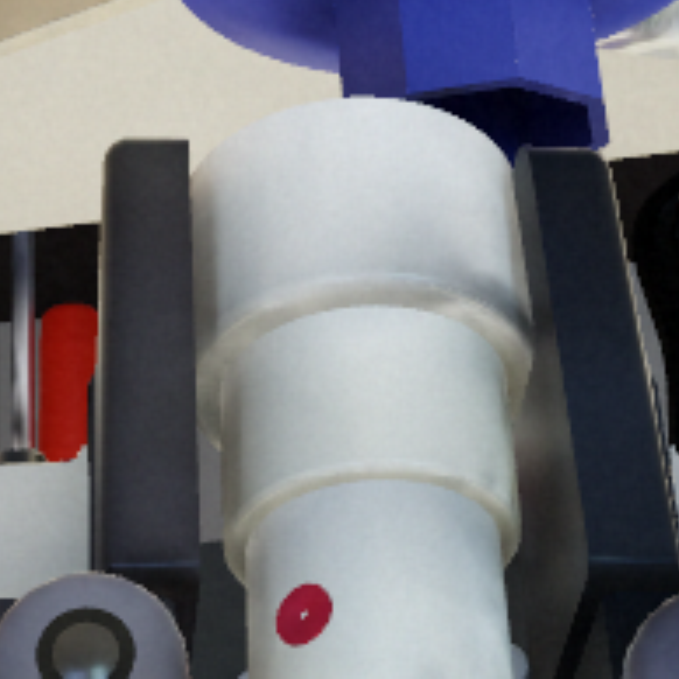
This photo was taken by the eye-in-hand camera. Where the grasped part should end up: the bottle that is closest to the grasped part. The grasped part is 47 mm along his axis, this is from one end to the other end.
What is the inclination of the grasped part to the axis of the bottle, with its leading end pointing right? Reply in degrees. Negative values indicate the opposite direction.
-1
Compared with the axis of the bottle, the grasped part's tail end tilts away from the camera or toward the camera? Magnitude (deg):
Toward, 16 degrees
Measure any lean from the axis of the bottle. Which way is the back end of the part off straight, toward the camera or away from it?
Toward the camera, by 16°.
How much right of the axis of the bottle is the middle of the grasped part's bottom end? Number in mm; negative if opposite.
-11.1
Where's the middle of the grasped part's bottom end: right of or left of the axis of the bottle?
Left
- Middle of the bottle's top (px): (480, 141)
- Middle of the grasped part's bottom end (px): (349, 211)
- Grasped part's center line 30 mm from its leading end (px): (376, 538)
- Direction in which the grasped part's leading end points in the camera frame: [-0.05, -0.74, 0.68]
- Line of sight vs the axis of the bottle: 65 degrees
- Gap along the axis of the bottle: 5.2 mm
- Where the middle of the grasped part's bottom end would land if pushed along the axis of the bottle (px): (344, 153)
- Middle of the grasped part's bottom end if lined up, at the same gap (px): (487, 199)
